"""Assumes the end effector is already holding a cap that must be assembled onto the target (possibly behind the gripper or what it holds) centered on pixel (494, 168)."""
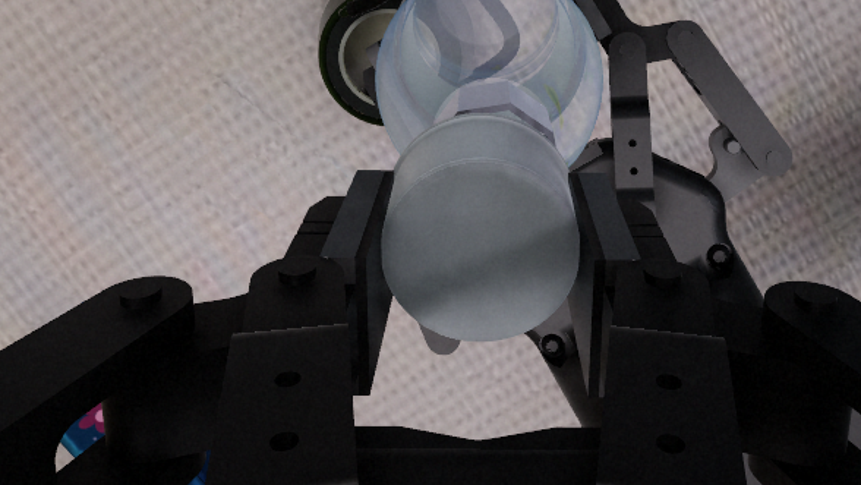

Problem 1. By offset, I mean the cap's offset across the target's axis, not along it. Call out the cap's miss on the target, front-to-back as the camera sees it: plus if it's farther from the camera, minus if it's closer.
+1.5 mm
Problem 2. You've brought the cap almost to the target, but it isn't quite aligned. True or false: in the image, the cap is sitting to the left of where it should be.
True
